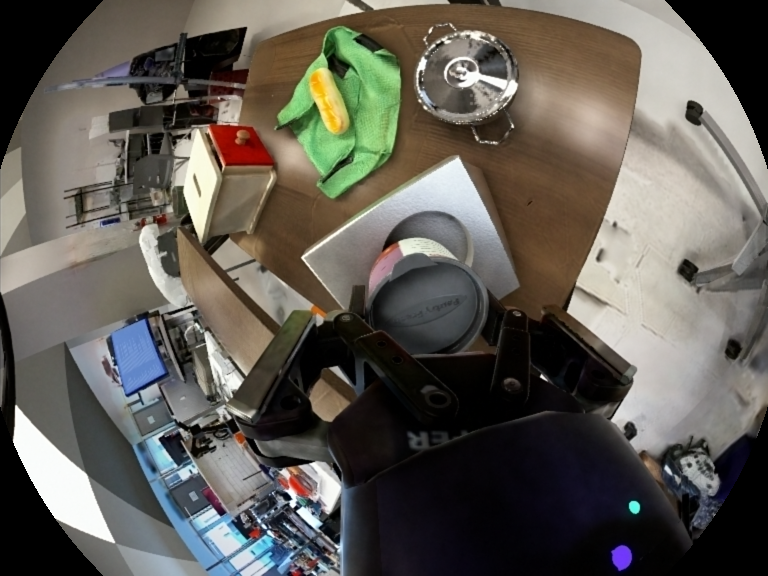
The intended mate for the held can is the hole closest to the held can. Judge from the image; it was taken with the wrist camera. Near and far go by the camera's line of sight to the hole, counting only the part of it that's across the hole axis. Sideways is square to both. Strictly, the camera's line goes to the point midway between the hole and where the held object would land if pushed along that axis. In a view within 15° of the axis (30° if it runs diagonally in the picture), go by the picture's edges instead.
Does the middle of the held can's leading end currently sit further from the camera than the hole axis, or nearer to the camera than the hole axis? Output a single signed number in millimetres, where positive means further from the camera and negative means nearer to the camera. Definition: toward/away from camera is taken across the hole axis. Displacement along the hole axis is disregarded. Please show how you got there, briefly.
Leading end at (414, 280), hole at (429, 258)
Gap along the axis ≈ 2.9 mm
Pushed straight in, it lands at (413, 279)
Its miss has a component of 10.7 px further from the camera
Scale that way ≈ 1.33 px/mm
Offset = 10.7 / 1.33 = 8.0 mm
Answer: 8.0
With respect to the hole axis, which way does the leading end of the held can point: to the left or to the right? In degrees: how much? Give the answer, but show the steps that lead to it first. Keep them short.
Leading end at (414, 280)
50 mm back along its center line: (428, 317)
If it were straight, that would be at (430, 318)
The difference has a component of 1.3 px to the left
At about 1.9 px/mm, that's 1.3 / 1.9 = 0.7 mm
Its tail end leans asin(0.7 / 50) = 1° that way, so its leading end points to the right
Answer: Right, 1 degree
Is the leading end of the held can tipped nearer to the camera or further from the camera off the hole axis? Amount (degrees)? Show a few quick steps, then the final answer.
If it were straight, the held can would be seen about 26° from end-on
It's seen about 25° from end-on
Its tail end leans 26 - 25 = 1° nearer to the camera, so its leading end points further from the camera
Answer: Further, 1 degree
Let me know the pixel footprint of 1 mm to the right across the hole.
1.5
